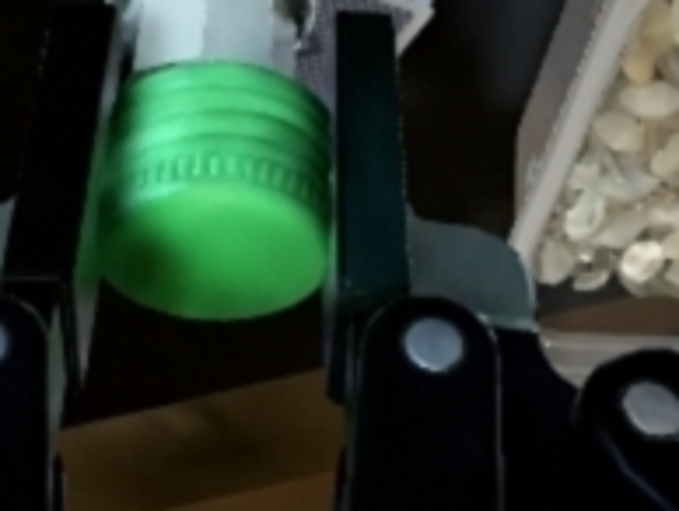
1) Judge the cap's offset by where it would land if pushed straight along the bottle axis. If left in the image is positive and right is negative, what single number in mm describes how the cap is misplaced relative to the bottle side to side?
-2 mm
